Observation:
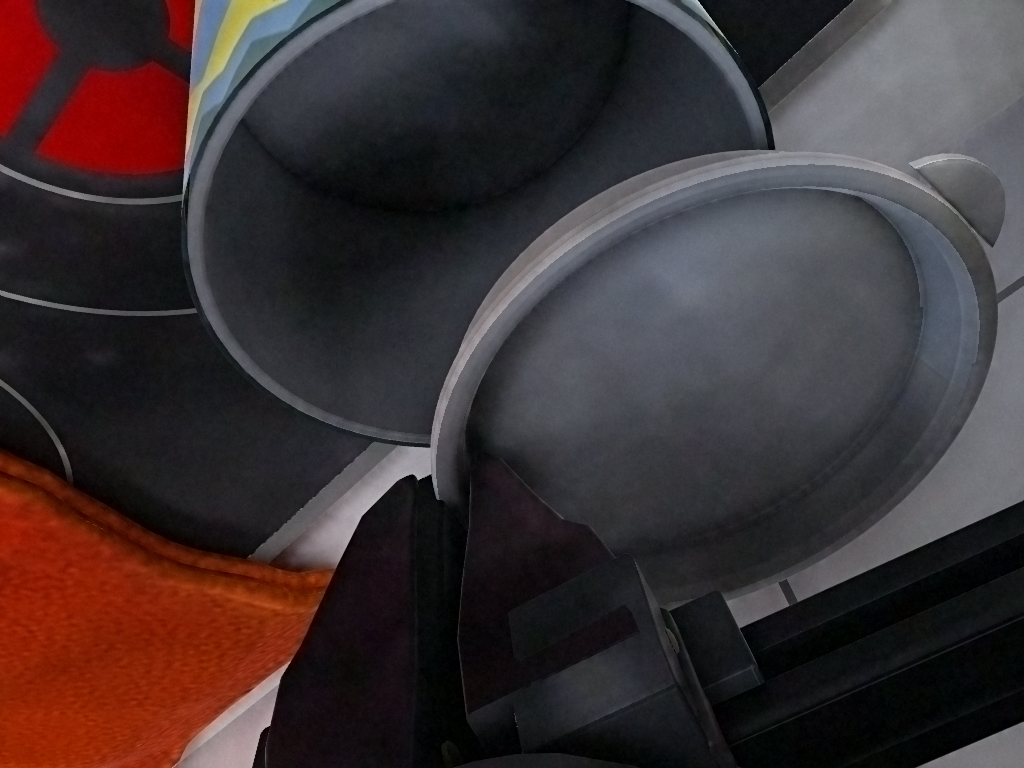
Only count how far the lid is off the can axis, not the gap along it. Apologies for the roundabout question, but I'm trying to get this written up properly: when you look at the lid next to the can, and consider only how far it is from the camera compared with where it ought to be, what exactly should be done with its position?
Move it closer to the camera
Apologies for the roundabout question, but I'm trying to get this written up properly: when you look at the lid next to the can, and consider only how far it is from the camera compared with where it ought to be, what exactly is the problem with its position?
It's too far from the camera
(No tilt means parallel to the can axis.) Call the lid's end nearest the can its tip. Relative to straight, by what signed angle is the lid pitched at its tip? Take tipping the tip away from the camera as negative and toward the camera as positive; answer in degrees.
-6.4°
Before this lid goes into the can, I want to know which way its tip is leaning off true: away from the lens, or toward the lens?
Away from the lens
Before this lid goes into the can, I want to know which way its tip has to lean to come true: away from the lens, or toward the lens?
Toward the lens
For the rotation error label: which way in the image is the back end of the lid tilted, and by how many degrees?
Right, 3.7°
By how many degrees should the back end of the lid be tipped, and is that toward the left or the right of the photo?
3.7°, toward the left.
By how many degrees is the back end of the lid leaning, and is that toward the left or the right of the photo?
3.7°, toward the right.
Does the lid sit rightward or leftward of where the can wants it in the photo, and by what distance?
Rightward, 16 mm
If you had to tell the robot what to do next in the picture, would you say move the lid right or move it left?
I'd say move it left.
